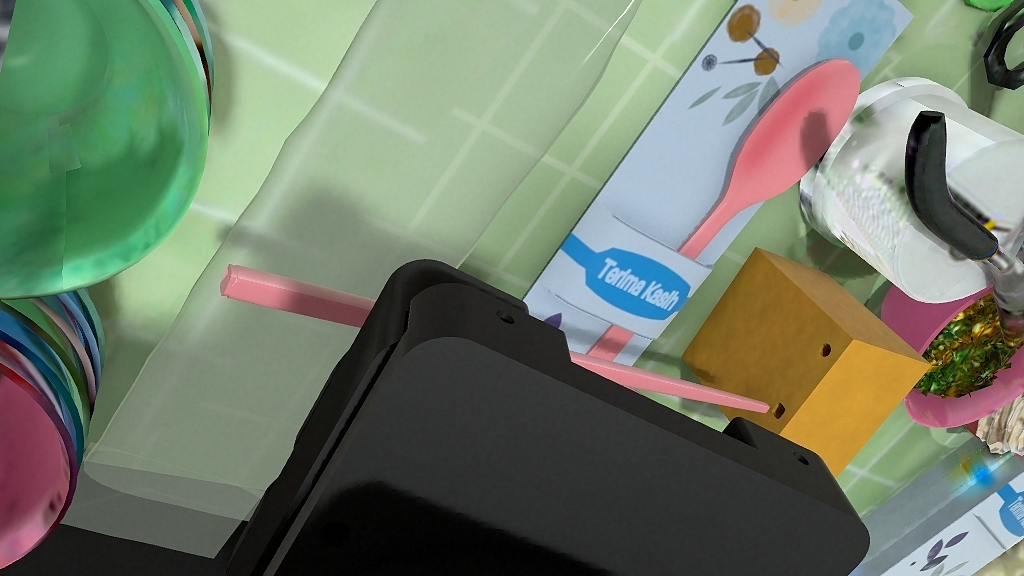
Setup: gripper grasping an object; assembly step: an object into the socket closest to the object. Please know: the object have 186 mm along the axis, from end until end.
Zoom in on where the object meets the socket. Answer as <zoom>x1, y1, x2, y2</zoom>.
<zoom>660, 320, 810, 470</zoom>
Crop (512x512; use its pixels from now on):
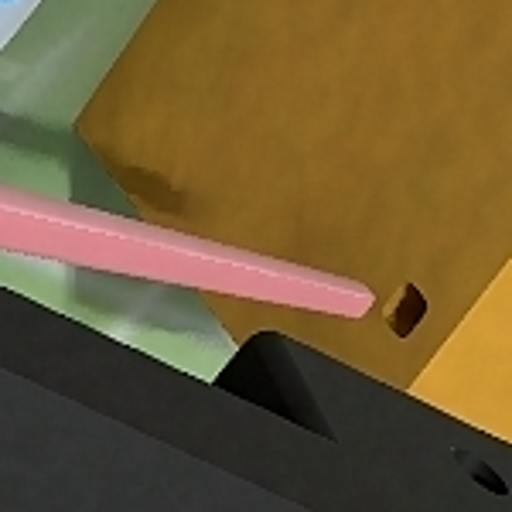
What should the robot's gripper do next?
Swing the object's tail end 7.6° further from the camera, pivoting on its leading end. Move the object 3.5 mm further from the camera. Then guide it straight in.
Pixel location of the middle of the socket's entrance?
[404, 309]
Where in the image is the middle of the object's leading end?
[358, 299]
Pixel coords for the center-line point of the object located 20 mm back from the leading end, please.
[233, 270]
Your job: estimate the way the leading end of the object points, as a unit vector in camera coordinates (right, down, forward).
[0.79, 0.23, 0.57]
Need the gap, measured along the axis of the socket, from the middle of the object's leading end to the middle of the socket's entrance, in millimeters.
10.4 mm
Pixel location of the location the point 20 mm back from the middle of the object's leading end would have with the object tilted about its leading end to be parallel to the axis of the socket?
[213, 263]
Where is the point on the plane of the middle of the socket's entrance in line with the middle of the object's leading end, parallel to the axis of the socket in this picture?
[430, 317]
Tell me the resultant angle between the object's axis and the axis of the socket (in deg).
7.6°
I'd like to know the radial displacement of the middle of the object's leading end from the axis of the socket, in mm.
3.5 mm
